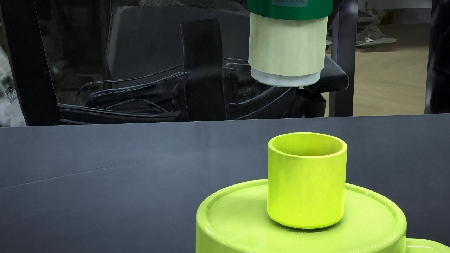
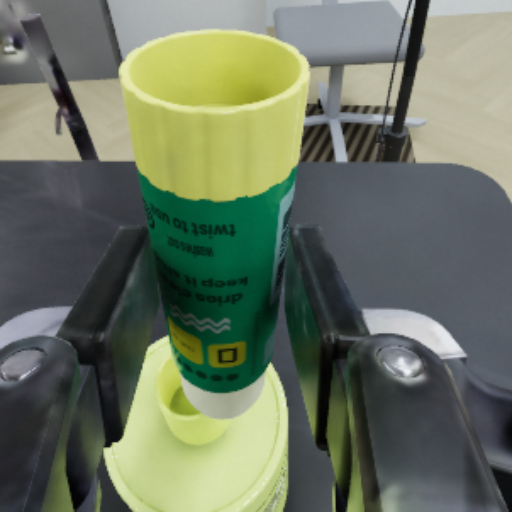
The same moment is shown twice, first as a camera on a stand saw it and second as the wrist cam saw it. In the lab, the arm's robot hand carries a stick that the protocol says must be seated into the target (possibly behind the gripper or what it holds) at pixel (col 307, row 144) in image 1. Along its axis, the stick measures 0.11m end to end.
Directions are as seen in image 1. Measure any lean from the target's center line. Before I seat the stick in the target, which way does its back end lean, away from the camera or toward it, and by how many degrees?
Toward the camera, by 4 degrees.
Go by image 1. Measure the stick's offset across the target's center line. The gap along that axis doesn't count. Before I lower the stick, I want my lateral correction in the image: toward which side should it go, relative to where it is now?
The right.
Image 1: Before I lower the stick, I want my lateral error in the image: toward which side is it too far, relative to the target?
The left.
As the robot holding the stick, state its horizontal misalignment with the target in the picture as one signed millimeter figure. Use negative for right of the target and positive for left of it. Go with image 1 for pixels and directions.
+9.0 mm
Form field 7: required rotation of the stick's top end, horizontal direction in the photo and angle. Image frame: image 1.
Left, 2°
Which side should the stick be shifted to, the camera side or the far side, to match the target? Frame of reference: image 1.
The far side, 20.2 mm.
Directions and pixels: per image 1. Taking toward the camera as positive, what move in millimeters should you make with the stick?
-20.2 mm
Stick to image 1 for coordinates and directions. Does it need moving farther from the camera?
Yes.
